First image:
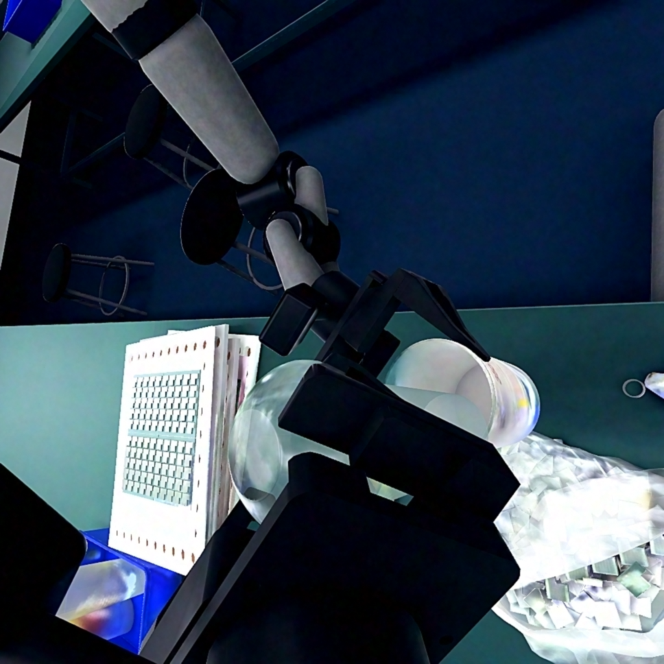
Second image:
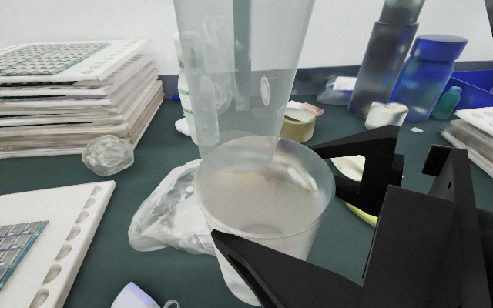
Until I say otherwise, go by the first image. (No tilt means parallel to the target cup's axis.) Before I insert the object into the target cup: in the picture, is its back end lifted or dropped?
Dropped
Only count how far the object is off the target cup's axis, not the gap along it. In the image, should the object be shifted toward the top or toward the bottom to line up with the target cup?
Toward the top
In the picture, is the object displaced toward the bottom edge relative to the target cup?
Yes
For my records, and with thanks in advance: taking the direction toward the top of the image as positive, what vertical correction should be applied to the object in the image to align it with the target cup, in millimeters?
+22.4 mm
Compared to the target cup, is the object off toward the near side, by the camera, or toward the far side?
Toward the near side, 14.8 mm.
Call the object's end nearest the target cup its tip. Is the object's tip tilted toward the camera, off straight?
Yes.
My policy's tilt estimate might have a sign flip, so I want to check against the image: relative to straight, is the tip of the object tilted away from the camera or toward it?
The tip is tilted toward the camera.
